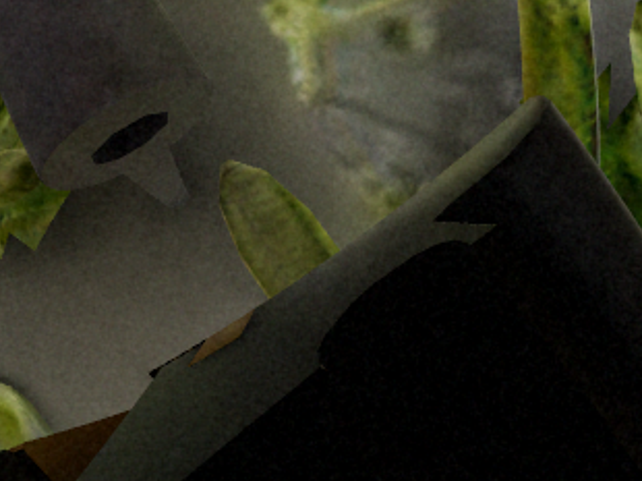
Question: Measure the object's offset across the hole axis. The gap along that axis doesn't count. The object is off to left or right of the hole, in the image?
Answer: Right
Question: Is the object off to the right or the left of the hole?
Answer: It's off to the right.
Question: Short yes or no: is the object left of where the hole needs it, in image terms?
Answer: No
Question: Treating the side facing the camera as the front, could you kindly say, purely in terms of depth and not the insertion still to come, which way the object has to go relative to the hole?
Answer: Toward the front
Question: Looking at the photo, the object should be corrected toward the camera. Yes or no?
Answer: Yes
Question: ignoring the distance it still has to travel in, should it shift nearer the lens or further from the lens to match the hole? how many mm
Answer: nearer the lens, 6.3 mm
